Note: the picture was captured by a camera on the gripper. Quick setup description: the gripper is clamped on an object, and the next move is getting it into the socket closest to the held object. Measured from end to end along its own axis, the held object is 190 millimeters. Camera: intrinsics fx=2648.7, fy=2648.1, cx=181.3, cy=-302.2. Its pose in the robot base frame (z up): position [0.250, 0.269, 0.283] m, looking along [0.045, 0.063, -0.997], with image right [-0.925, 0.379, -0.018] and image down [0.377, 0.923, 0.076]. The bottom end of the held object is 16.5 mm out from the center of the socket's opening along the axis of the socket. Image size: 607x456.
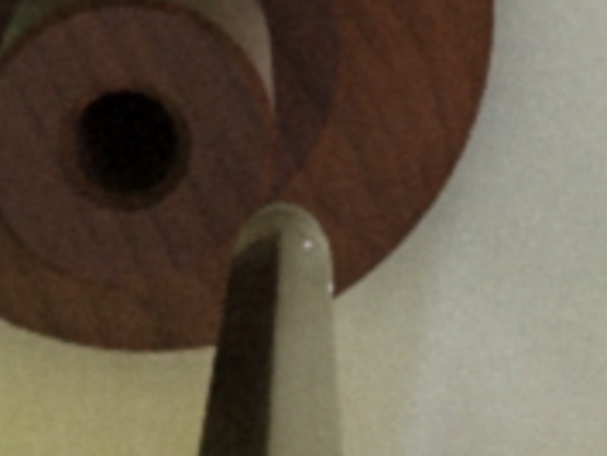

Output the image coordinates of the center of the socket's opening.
[124, 145]

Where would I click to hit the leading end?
[282, 244]

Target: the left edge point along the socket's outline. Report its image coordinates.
[64, 145]

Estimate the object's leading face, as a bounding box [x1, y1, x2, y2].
[240, 201, 324, 287]

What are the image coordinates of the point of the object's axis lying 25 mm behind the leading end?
[279, 297]

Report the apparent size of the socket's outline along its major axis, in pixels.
120

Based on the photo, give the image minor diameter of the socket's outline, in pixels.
117

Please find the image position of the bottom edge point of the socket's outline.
[124, 205]

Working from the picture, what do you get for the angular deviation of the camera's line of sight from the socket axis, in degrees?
14

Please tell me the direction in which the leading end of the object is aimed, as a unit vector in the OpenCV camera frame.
[0.04, 0.06, 1.00]

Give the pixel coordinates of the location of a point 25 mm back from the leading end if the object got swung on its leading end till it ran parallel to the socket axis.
[289, 345]

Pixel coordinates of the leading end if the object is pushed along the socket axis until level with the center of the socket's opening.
[278, 189]

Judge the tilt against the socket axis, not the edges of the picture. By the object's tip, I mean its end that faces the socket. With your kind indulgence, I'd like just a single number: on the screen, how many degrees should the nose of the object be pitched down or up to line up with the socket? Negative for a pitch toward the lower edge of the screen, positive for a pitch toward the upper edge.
+8°

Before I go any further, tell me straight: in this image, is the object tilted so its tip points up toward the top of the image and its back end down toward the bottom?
No

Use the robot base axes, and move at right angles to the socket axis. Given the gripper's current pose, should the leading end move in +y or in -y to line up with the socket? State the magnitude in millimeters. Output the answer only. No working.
8.5 mm -y

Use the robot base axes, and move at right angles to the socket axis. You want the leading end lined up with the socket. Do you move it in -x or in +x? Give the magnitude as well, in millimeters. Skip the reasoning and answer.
10.7 mm +x

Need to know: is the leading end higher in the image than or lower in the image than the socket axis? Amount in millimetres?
3.8 mm lower

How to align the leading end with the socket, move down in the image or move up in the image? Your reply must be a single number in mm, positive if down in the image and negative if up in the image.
-3.8

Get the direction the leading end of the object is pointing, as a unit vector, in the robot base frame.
[0.03, 0.13, -0.99]

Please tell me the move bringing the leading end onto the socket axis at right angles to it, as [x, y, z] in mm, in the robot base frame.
[10.7, -8.5, 0.0]

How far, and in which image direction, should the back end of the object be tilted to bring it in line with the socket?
2° to the right

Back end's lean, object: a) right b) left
b

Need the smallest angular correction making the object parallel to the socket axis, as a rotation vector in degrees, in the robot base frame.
[-8, 1, 0]
